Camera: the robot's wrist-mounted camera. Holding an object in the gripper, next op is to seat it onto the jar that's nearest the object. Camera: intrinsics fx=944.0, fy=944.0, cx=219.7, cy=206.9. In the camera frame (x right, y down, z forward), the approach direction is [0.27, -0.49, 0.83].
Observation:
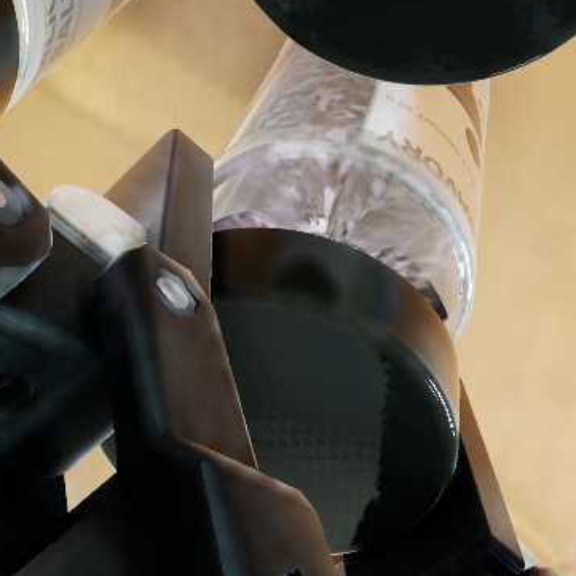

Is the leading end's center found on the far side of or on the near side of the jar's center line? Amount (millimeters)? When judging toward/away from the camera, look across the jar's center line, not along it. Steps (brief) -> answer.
Leading end at (279, 369), jar at (317, 281)
Gap along the axis ≈ 18.0 mm
Pushed straight on, it lands at (306, 290)
Its miss has a component of 12.0 px to the far side
Scale that way ≈ 5.61 px/mm
Offset = 12.0 / 5.61 = 2.1 mm
Final answer: Far side, 2.1 mm
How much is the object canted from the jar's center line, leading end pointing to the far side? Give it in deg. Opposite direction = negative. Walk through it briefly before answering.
If it were straight, the object would be seen about 41° from end-on
It's seen about 44° from end-on
Its tail end leans 44 - 41 = 3° to the far side, so its leading end points to the near side
Final answer: -3
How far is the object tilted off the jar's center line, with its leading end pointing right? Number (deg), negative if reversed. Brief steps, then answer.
Leading end at (279, 369)
10 mm back along its center line: (266, 426)
If it were straight, that would be at (261, 421)
The difference has a component of 5.8 px right
At about 8.36 px/mm, that's 5.8 / 8.36 = 0.7 mm
Its tail end leans asin(0.7 / 10) = 4° that way, so its leading end points left
Final answer: -4
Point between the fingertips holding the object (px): (277, 293)
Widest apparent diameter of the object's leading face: 353 px
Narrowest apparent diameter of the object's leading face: 253 px
